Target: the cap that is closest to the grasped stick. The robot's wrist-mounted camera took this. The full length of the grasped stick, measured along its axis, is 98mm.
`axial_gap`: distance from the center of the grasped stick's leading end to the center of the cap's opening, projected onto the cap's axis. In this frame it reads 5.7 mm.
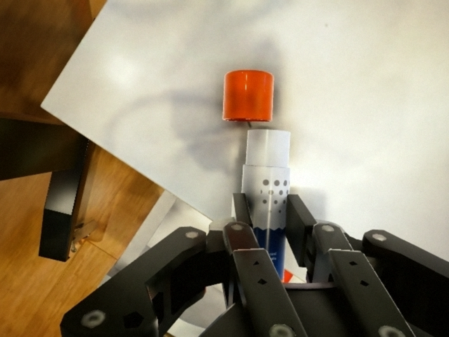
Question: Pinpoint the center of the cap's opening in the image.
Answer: [247, 120]
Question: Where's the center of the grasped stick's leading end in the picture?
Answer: [268, 131]
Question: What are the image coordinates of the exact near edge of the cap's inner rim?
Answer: [246, 118]
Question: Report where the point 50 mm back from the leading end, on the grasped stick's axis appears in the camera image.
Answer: [263, 220]
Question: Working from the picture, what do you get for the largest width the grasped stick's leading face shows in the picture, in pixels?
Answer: 42 px
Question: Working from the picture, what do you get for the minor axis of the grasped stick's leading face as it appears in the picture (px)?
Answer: 4 px
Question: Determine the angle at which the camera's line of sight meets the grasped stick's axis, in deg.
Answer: 85 degrees
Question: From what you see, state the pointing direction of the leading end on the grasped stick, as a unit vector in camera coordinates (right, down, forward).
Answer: [0.06, -1.00, -0.03]
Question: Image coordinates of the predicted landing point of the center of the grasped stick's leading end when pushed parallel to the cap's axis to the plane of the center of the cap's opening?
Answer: [269, 121]
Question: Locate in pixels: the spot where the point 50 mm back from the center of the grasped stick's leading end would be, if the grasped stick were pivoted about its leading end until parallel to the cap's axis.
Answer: [264, 219]
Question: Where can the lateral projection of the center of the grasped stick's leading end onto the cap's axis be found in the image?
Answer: [246, 130]
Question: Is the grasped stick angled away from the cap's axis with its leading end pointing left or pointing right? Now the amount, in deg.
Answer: right, 1 degree
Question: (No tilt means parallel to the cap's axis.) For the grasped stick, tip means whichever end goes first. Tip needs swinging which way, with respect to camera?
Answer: Toward the camera.
